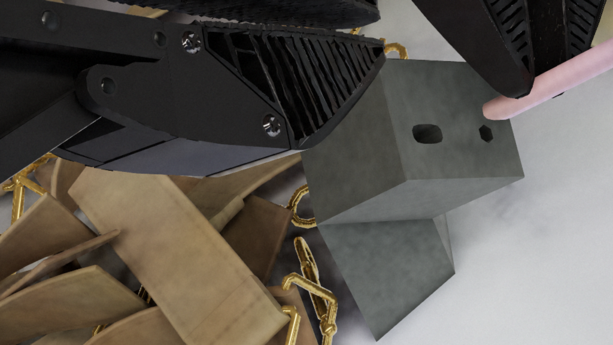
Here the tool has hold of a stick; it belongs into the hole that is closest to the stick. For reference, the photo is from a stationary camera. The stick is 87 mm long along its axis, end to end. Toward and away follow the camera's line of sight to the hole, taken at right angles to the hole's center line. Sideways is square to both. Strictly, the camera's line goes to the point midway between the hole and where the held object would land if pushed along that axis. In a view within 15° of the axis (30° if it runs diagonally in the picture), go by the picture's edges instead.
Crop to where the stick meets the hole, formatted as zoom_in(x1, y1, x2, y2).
zoom_in(330, 0, 610, 280)
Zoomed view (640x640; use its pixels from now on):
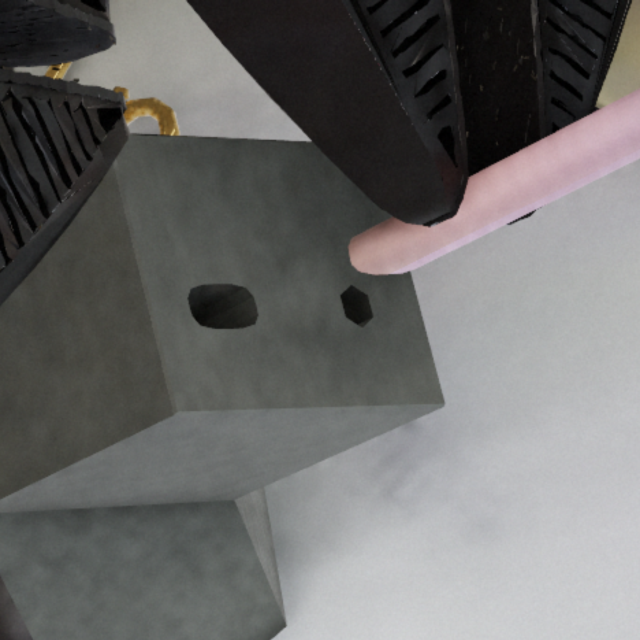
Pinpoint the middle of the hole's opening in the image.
(223, 306)
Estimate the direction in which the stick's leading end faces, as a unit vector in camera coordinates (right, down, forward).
[-0.52, 0.29, 0.80]
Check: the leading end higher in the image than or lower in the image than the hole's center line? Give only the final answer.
Lower
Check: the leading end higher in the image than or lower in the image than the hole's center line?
Lower
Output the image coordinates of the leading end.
(375, 257)
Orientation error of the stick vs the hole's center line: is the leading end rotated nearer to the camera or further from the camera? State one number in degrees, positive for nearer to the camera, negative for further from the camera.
-5
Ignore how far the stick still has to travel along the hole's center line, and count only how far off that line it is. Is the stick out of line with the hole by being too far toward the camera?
No
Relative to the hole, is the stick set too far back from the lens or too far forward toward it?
Too far back from the lens, 7 mm.
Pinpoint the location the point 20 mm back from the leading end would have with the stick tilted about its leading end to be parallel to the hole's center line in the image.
(483, 203)
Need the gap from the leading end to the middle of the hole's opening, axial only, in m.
0.021 m
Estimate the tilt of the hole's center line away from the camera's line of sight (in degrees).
47°
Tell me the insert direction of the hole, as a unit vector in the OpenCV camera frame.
[-0.59, 0.32, 0.74]
